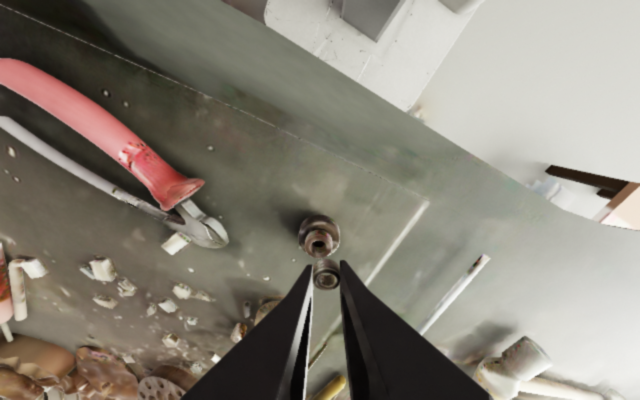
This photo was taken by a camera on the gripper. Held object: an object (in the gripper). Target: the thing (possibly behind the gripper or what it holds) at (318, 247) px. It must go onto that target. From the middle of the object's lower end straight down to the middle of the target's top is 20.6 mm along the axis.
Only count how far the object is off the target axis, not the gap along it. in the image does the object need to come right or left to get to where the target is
left
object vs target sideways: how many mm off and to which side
5.1 mm, right
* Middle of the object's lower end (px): x=326, y=268
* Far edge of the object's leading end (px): x=325, y=279
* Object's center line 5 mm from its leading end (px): x=326, y=275
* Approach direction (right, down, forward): [0.03, -0.39, 0.92]
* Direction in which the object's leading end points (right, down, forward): [0.02, -0.41, 0.91]
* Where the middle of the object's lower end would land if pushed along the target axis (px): x=326, y=247
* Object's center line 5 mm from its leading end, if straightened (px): x=326, y=275
